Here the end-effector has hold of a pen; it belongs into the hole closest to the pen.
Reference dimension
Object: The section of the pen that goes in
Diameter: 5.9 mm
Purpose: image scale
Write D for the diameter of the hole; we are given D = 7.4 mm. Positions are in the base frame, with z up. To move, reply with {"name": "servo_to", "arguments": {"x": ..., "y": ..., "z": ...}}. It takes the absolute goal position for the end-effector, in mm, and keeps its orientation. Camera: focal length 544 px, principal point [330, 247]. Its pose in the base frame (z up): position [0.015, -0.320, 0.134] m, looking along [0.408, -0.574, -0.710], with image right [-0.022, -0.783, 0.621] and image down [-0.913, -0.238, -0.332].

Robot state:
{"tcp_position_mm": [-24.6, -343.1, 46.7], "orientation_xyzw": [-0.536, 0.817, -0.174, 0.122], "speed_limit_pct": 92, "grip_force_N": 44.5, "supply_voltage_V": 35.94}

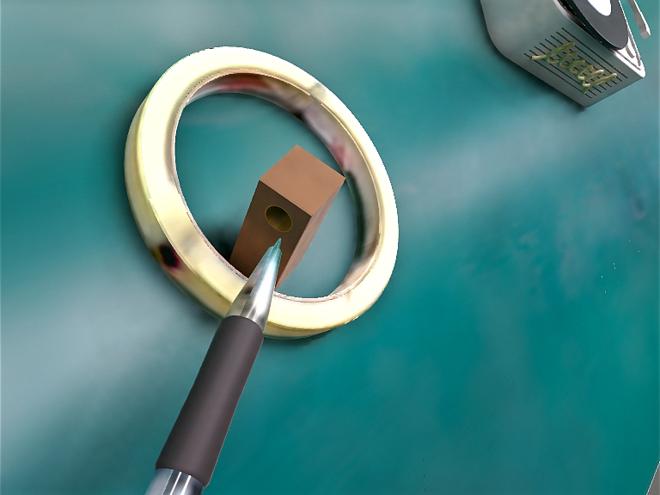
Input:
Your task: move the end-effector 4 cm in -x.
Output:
{"name": "servo_to", "arguments": {"x": -64.6, "y": -343.1, "z": 46.7}}
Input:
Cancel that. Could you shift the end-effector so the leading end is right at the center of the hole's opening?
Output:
{"name": "servo_to", "arguments": {"x": -16.9, "y": -345.2, "z": 42.7}}
